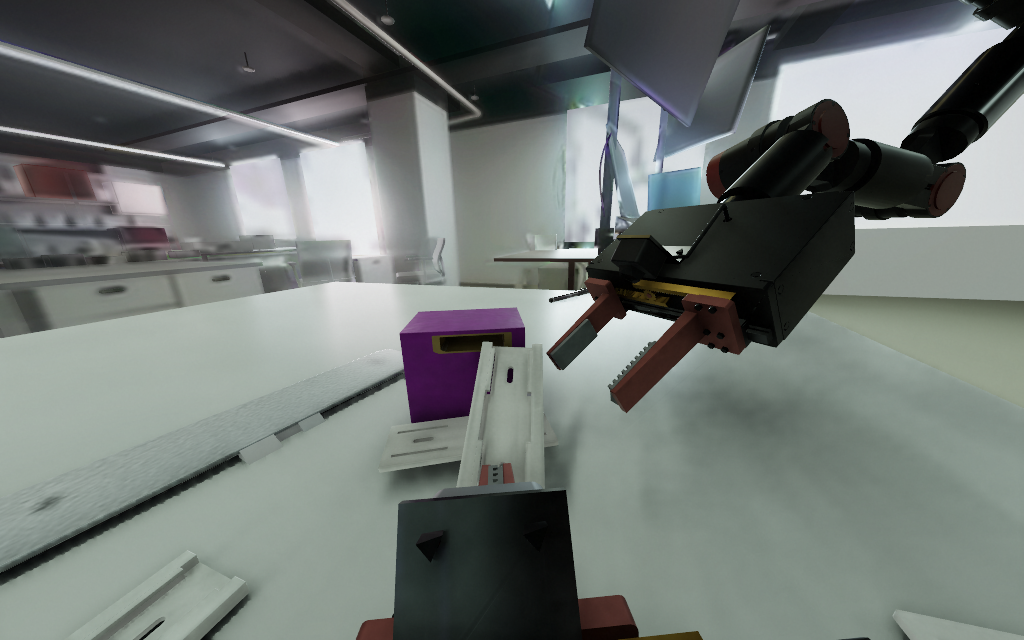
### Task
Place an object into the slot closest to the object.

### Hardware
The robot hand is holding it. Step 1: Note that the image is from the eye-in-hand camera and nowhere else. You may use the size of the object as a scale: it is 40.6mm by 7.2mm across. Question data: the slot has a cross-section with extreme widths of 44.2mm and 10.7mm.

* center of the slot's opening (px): (472, 343)
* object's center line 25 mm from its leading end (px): (509, 375)
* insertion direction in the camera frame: [-0.08, -0.27, 0.96]
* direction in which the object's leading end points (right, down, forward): [0.06, -0.68, 0.73]
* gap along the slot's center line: 5 mm
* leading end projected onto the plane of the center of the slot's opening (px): (511, 343)
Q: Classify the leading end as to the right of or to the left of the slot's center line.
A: right
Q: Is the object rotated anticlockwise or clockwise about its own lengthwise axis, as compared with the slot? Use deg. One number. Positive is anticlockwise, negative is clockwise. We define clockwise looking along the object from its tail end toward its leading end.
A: -1
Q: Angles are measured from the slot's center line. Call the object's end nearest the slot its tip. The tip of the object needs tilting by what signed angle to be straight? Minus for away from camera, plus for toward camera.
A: -27°
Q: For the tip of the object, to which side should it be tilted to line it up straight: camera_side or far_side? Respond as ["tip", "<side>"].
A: ["tip", "far_side"]
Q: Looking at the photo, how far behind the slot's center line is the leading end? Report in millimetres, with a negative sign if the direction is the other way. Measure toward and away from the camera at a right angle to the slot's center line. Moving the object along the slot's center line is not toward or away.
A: 2
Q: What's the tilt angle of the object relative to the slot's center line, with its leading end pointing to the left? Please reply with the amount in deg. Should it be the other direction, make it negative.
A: -8
